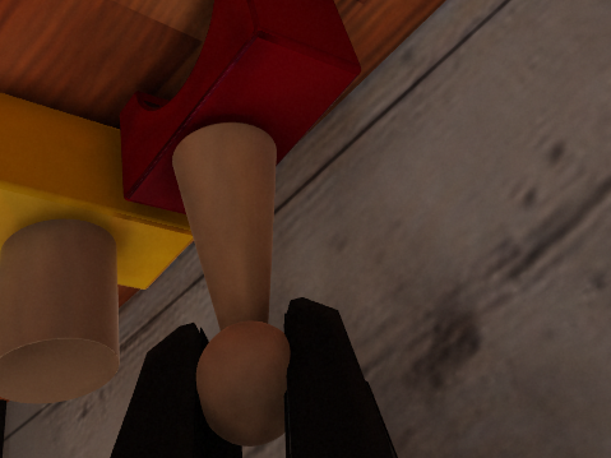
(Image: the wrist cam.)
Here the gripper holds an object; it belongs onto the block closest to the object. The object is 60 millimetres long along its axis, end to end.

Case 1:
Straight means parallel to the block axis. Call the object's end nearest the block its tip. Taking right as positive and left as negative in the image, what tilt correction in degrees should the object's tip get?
-3°
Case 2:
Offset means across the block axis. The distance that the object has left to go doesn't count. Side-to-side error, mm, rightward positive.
-4.1 mm
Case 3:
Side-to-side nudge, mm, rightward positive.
4.1 mm
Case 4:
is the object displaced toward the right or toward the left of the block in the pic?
toward the left
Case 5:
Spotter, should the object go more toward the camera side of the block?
Yes
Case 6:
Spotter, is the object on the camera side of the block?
No
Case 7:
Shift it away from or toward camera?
Toward
